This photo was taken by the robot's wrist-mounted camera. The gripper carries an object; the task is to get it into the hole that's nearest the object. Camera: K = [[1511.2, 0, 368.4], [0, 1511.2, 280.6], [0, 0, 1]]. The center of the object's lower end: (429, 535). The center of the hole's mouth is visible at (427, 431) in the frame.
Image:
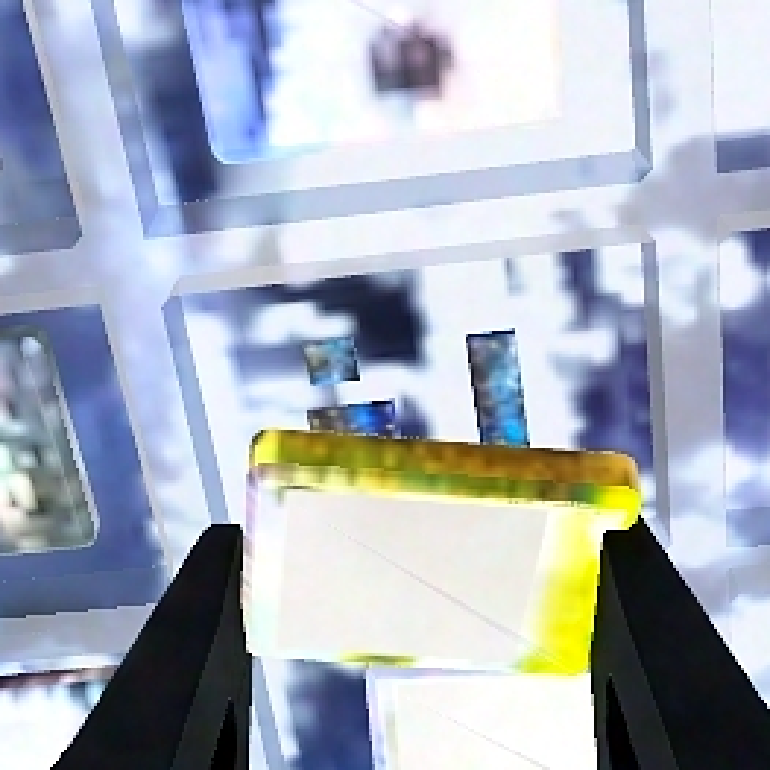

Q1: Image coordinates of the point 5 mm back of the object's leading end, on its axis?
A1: (430, 580)
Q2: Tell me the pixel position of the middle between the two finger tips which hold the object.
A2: (417, 554)
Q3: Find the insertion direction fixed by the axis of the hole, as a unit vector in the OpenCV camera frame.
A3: [0.02, -0.48, 0.88]
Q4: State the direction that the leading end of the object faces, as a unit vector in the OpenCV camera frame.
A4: [0.02, -0.66, 0.75]
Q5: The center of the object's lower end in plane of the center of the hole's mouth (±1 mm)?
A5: no
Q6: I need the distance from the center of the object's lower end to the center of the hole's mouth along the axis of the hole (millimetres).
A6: 16.5
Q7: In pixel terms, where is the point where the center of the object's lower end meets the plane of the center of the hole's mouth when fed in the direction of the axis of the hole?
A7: (426, 429)
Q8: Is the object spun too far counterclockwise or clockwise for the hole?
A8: Clockwise
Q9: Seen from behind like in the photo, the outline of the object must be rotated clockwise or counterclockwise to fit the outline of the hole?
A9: counterclockwise
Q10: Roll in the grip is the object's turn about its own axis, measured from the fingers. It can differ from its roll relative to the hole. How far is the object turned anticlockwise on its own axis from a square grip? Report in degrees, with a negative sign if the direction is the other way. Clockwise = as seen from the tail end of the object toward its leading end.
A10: -7
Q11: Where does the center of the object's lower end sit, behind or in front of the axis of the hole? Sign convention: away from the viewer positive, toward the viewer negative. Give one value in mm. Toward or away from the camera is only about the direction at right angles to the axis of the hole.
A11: -0.2
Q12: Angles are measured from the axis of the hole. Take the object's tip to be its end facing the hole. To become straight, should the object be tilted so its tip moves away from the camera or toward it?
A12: It should be tilted so its tip moves away from the camera.
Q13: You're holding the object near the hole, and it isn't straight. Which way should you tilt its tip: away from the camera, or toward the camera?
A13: away
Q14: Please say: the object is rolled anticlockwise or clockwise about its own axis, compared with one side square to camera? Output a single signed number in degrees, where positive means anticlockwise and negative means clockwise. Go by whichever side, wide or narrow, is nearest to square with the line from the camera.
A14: -7
